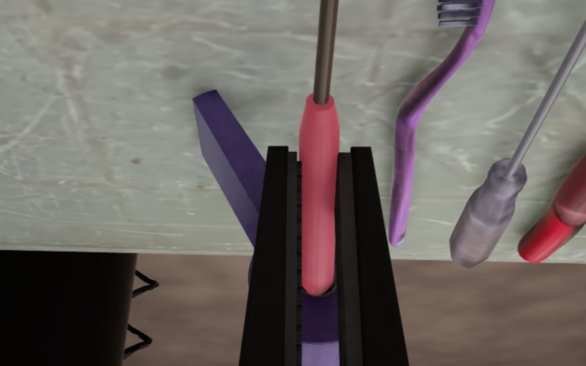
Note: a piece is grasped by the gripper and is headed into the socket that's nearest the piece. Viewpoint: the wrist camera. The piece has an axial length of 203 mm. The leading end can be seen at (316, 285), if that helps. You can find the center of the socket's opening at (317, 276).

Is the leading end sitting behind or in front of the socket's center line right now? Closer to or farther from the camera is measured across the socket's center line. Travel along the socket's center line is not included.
In front

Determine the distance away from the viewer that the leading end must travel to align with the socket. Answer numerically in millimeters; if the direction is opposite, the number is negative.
4

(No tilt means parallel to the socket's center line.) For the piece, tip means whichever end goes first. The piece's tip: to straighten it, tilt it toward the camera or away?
Away, by 10°.

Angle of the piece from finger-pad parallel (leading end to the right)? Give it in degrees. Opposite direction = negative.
-1

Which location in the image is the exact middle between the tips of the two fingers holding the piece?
(318, 185)

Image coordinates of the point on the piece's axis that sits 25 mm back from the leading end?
(319, 234)

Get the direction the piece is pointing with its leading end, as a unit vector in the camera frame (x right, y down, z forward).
[-0.01, 0.65, 0.76]

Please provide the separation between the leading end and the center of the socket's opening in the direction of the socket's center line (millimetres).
2

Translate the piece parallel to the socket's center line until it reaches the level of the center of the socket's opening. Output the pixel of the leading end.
(315, 288)

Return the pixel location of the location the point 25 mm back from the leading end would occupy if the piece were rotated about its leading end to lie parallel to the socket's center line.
(320, 249)
